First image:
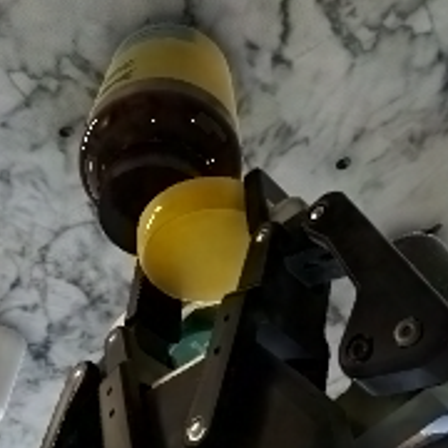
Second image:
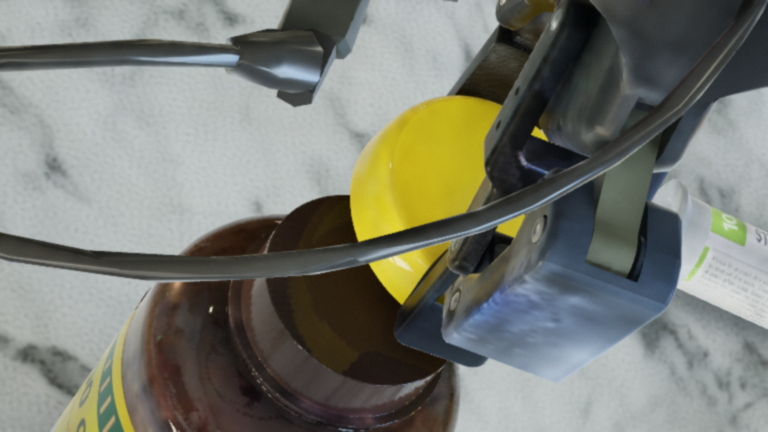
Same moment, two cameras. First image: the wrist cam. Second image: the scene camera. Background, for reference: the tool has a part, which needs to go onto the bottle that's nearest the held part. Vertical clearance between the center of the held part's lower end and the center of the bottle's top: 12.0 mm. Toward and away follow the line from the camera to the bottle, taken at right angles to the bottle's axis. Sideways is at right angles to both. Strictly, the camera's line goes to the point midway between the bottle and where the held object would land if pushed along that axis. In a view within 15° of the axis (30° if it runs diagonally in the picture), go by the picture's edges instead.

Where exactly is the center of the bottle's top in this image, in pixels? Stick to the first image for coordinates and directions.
(155, 215)
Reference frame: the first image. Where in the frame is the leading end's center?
(208, 232)
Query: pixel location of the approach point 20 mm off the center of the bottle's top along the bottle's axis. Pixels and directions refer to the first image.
(152, 246)
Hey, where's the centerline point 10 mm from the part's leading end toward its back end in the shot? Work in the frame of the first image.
(211, 250)
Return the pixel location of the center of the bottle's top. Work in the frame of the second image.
(367, 288)
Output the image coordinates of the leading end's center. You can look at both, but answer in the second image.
(458, 228)
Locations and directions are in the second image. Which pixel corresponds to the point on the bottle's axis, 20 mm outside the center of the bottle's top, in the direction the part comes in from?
(402, 245)
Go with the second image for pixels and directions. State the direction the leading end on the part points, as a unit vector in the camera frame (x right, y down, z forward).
[-0.49, 0.43, 0.76]
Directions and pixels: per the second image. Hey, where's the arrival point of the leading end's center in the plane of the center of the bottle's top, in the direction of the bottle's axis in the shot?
(436, 253)
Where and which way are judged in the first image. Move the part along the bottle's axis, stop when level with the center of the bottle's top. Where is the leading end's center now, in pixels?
(208, 214)
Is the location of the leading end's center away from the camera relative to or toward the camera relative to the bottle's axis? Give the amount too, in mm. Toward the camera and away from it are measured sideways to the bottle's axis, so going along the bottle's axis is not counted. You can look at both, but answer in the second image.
20.6 mm away
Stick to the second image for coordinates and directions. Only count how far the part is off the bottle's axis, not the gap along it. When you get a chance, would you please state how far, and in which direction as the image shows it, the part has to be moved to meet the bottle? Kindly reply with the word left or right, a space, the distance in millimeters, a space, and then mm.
left 7.3 mm
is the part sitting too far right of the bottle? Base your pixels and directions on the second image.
yes
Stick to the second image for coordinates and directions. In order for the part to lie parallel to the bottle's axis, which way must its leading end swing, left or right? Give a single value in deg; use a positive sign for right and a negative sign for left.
+7
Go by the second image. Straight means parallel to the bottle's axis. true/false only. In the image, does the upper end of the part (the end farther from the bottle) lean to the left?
false
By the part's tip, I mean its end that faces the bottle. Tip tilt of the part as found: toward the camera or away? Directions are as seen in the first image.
As found, the tip is tilted 6° toward the camera.
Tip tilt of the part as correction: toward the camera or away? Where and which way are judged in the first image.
As correction, the tip should be tilted 6° away from the camera.
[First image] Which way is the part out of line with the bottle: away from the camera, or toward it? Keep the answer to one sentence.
It is out of line toward the camera.
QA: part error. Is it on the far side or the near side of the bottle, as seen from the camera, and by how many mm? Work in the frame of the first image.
Near side, 1.7 mm
